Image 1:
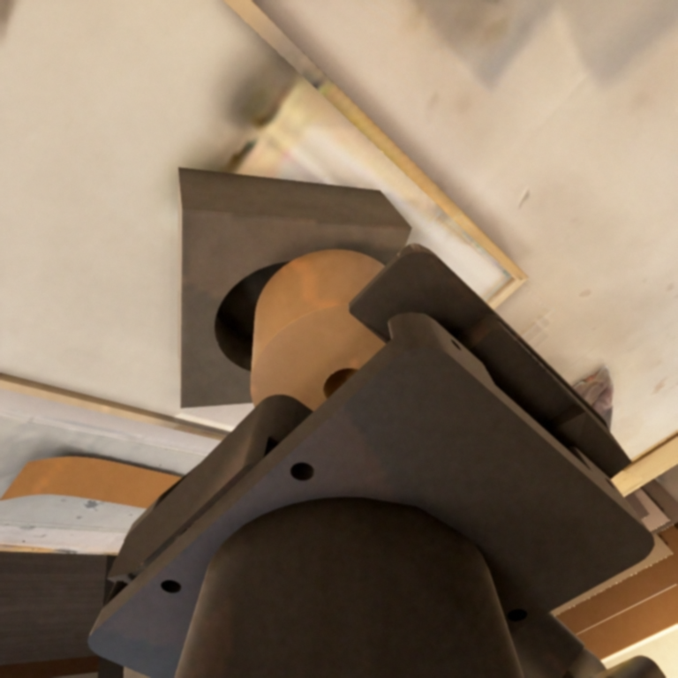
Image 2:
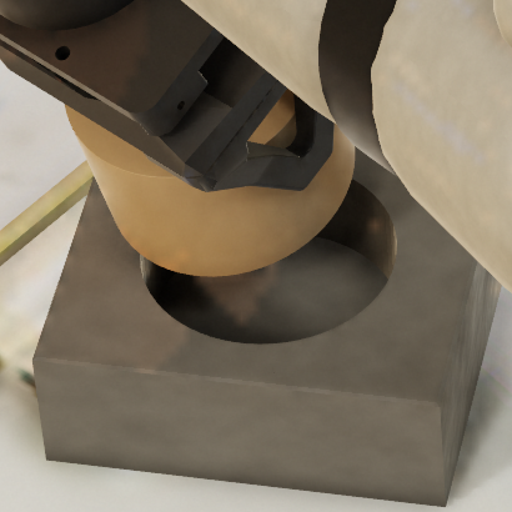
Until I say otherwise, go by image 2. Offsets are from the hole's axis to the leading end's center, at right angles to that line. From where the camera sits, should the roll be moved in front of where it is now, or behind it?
in front
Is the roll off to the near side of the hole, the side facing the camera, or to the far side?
far
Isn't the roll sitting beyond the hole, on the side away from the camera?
Yes
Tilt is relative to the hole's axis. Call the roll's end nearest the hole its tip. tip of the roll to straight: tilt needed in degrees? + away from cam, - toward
-9°
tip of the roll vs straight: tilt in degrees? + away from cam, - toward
+9°
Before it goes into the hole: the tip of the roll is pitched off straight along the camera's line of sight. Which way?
Away from the lens
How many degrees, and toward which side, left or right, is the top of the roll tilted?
11 degrees, left
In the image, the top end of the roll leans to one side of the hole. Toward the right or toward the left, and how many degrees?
Toward the left, 11°
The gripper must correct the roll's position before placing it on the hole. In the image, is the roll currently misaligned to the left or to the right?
To the left
